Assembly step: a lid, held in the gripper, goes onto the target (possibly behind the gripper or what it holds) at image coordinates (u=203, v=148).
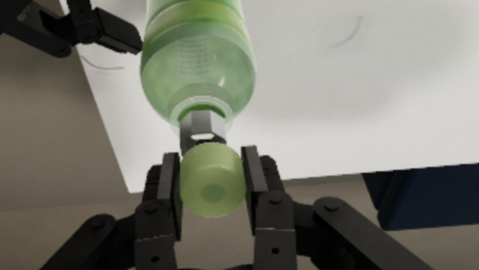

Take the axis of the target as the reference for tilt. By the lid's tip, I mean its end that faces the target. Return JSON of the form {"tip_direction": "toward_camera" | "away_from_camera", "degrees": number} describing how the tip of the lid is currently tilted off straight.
{"tip_direction": "away_from_camera", "degrees": 17}
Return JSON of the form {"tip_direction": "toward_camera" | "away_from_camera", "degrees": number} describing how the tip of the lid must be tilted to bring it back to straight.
{"tip_direction": "toward_camera", "degrees": 17}
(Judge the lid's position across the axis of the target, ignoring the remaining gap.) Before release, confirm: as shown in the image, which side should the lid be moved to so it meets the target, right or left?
Left
